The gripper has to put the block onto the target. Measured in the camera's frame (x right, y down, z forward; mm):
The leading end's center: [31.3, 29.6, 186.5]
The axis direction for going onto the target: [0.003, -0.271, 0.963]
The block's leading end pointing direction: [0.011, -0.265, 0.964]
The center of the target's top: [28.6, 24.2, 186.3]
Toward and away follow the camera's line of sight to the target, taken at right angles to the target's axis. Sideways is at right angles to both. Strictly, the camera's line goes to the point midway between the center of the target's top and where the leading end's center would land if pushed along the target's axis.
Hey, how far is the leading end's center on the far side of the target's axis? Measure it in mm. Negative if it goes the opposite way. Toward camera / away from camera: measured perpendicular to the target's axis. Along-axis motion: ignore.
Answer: +5.9
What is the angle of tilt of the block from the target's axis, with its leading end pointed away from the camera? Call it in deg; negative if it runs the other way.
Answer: 0
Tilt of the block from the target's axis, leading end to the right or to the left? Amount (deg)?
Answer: 0 degrees
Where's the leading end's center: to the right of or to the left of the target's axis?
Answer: right
